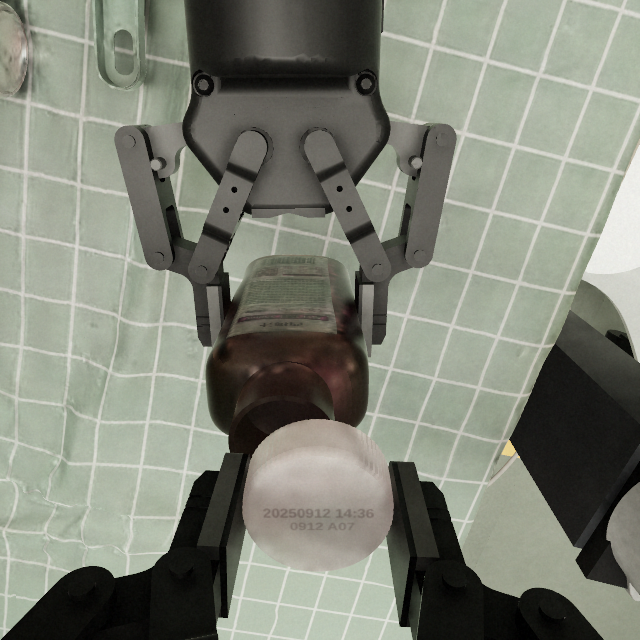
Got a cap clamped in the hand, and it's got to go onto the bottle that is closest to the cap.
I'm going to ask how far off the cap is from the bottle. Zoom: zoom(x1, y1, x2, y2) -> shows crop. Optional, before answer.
zoom(150, 270, 490, 610)
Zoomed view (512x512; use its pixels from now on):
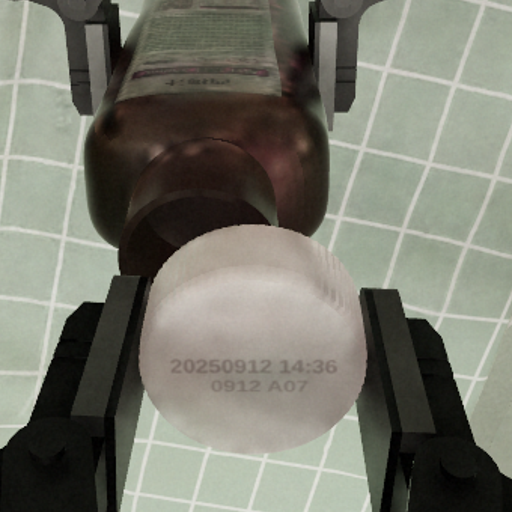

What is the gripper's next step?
Shift the cap 11.4 mm left and 1.9 mm toward the camera. Then guide it straight on.

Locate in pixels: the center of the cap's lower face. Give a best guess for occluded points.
(253, 314)

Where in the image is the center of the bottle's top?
(199, 260)

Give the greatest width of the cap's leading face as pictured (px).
213

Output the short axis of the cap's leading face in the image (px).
174

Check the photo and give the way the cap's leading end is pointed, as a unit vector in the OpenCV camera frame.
[0.01, -0.37, 0.93]

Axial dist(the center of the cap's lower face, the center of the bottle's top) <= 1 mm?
no

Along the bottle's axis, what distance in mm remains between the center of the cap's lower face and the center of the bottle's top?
14.7 mm

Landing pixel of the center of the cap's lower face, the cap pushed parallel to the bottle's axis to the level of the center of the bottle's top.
(252, 269)

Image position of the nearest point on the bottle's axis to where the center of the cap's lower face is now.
(195, 304)

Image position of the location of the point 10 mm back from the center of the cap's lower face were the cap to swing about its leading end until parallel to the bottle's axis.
(254, 350)
